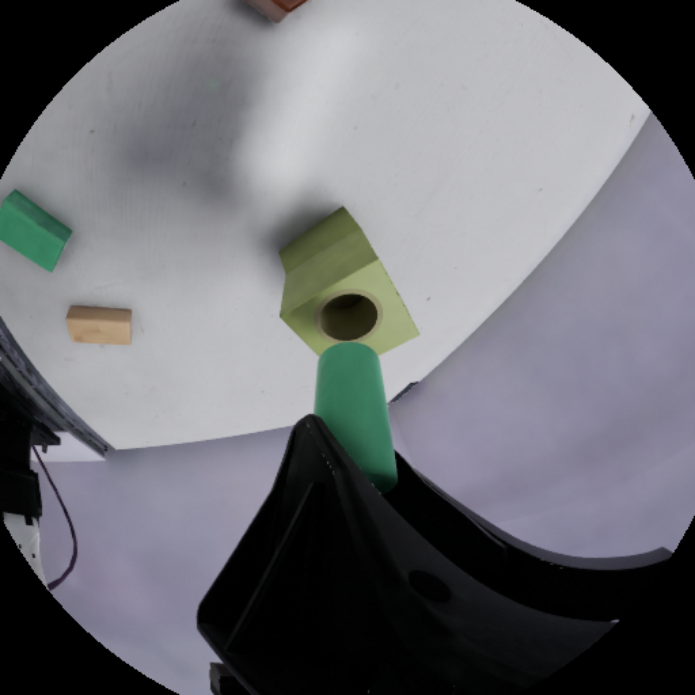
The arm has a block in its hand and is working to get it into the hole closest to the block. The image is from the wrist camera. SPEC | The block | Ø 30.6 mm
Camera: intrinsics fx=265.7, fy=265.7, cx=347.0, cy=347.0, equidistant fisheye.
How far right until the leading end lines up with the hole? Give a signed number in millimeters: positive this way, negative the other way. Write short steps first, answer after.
Leading end at [348, 364], hole at [348, 318]
Gap along the axis ≈ 31.4 mm
Pushed straight in, it lands at [341, 324]
Its miss has a component of 8.0 px left
Scale that way ≈ 1.76 px/mm
Offset = 8.0 / 1.76 = 4.5 mm
=> 4.5

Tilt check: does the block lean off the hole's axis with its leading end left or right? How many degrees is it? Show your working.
Leading end at [348, 364]
30 mm back along its center line: [350, 414]
If it were straight, that would be at [357, 416]
The difference has a component of 6.4 px left
At about 2.43 px/mm, that's 6.4 / 2.43 = 2.6 mm
Its rear end leans asin(2.6 / 30) = 5° that way, so its leading end points right
=> 5° right

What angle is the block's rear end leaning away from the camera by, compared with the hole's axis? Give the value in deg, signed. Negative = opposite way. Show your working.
If it were straight, the block would be seen about 47° from end-on
It's seen about 44° from end-on
Its rear end leans 47 - 44 = 3° towards the camera, so its leading end points away from the camera
=> -3

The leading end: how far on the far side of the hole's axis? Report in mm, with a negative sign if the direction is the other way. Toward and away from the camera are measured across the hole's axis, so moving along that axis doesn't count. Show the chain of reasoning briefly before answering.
Leading end at [348, 364], hole at [348, 318]
Gap along the axis ≈ 31.4 mm
Pushed straight in, it lands at [341, 324]
Its miss has a component of 4.7 px away from the camera
Scale that way ≈ 1.39 px/mm
Offset = 4.7 / 1.39 = 3.4 mm
=> 3.4
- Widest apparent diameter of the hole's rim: 59 px
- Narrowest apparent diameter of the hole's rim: 46 px
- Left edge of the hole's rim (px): [319, 324]
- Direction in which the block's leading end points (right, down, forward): [-0.02, -0.64, 0.77]
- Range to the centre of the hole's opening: 15.0 cm
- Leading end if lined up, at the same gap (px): [356, 357]
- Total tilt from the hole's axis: 6°
